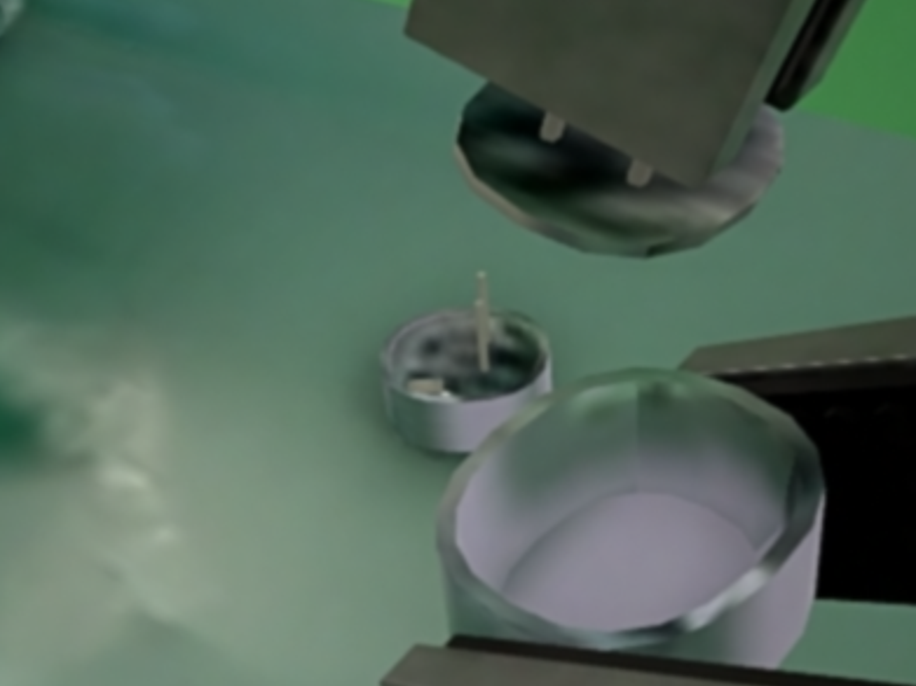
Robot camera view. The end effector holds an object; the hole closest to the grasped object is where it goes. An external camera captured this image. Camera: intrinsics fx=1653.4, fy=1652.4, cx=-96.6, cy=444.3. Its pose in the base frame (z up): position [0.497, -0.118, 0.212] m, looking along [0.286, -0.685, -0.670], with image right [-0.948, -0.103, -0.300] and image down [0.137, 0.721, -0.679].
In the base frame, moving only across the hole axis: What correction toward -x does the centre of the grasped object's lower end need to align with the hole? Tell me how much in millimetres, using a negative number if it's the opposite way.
-2

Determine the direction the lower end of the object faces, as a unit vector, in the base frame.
[0.30, -0.04, -0.95]

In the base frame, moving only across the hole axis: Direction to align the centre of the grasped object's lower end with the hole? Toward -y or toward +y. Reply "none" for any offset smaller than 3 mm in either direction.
+y

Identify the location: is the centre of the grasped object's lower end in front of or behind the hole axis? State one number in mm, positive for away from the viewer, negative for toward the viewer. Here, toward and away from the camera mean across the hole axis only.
16

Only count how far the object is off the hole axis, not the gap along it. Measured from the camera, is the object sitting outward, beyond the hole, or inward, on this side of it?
Outward

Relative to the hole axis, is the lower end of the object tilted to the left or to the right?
Left

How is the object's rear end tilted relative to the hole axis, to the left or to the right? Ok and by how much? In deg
18 degrees right

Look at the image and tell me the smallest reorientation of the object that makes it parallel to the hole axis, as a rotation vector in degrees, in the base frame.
[2, 17, 0]

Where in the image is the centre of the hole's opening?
(624, 500)

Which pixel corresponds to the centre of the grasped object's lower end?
(615, 147)

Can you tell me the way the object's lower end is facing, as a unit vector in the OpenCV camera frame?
[0.01, 0.66, 0.75]

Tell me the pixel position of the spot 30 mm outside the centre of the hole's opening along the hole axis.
(620, 171)

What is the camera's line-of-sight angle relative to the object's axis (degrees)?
55

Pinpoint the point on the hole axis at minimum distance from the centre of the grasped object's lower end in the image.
(621, 305)

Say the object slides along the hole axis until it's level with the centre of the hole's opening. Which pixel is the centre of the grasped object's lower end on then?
(618, 343)
